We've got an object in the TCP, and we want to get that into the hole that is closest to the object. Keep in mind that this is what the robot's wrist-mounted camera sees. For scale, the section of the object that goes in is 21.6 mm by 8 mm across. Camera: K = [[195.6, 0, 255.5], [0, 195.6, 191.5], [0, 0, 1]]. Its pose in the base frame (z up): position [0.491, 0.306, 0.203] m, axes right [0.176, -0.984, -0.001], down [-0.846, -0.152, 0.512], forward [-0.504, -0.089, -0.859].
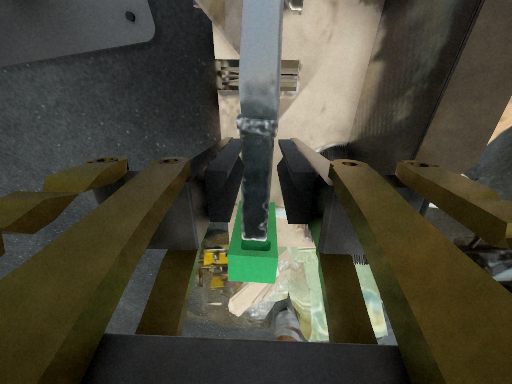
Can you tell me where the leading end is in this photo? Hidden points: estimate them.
(254, 238)

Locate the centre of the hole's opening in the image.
(255, 244)

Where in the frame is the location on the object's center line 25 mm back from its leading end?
(254, 216)

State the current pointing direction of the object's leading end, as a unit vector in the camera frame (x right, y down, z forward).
[-0.02, 0.85, 0.53]

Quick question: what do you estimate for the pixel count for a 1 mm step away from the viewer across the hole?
0.8

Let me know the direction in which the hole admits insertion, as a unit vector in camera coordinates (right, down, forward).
[-0.03, 0.86, 0.51]

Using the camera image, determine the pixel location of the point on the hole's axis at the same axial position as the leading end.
(256, 236)

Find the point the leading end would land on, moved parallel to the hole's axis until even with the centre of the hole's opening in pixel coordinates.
(253, 247)

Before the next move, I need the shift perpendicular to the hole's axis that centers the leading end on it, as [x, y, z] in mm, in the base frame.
[0.3, -1.8, -3.4]

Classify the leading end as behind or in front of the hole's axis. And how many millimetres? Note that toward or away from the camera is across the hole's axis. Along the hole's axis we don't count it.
3.4 mm in front

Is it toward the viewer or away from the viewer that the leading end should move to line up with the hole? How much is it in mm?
3.4 mm away

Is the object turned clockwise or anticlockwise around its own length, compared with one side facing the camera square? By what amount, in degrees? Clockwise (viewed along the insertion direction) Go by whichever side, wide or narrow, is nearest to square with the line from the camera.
4.1° clockwise

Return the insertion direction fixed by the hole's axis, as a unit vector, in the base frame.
[-0.99, -0.14, 0.00]

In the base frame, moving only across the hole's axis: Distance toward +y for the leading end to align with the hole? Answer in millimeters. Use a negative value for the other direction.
-1.8

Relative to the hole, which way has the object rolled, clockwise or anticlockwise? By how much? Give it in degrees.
1.8° clockwise

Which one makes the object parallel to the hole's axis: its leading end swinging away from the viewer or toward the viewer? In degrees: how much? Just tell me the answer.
1.5° toward

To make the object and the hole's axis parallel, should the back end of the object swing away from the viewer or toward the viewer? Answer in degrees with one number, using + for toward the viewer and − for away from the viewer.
-1.5
